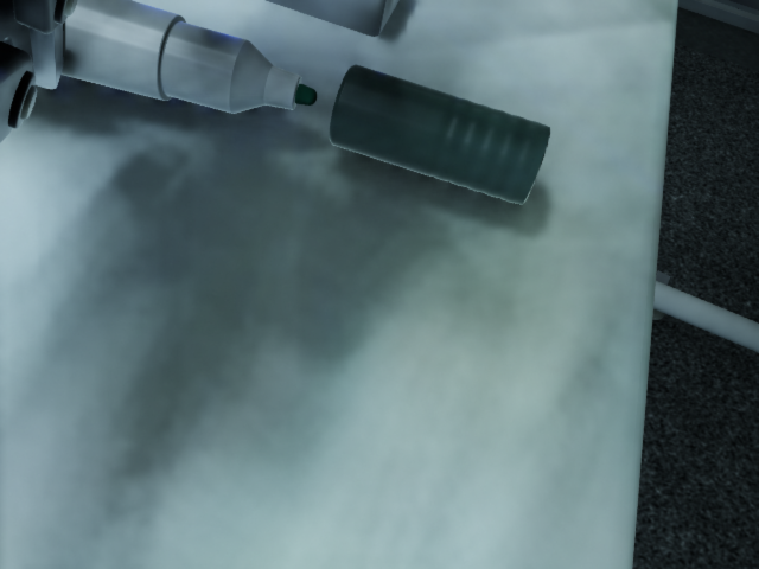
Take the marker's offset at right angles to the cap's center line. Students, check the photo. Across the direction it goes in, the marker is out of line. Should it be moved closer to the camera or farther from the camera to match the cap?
Farther
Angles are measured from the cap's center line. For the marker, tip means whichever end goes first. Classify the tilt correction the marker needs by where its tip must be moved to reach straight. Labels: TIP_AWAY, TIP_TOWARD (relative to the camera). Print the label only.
TIP_TOWARD
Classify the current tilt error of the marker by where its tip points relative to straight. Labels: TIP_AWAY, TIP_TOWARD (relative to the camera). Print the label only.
TIP_AWAY
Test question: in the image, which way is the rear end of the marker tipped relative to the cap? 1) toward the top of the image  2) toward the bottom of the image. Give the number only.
2
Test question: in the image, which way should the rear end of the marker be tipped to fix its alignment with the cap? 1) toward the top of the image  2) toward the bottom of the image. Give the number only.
1
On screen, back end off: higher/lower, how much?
Lower, 2.2°
